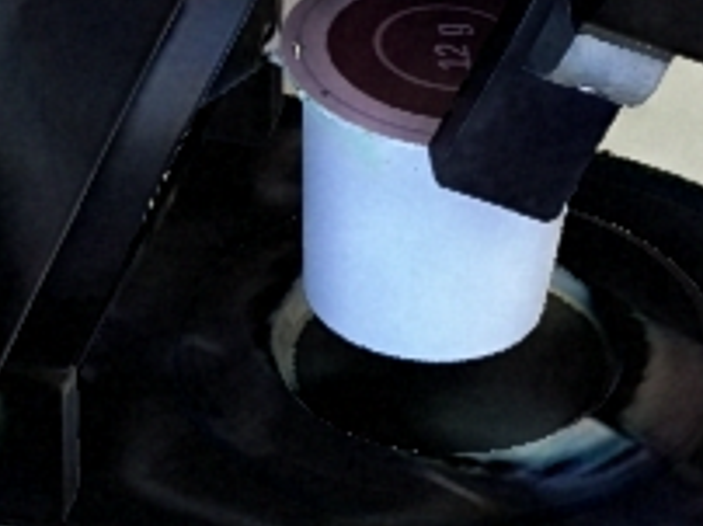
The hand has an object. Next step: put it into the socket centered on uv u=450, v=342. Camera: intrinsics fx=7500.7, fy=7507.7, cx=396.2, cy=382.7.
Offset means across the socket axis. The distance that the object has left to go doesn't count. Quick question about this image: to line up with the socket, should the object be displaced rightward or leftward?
It should be displaced rightward.
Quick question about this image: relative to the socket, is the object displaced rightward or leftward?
It's displaced leftward.
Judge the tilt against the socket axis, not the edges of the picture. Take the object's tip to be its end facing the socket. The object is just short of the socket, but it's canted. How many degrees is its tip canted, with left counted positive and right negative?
+4°
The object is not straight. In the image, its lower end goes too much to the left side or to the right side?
left
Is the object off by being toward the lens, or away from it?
Toward the lens, 2 mm.
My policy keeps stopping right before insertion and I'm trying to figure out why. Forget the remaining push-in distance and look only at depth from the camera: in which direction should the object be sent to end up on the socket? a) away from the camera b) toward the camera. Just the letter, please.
a
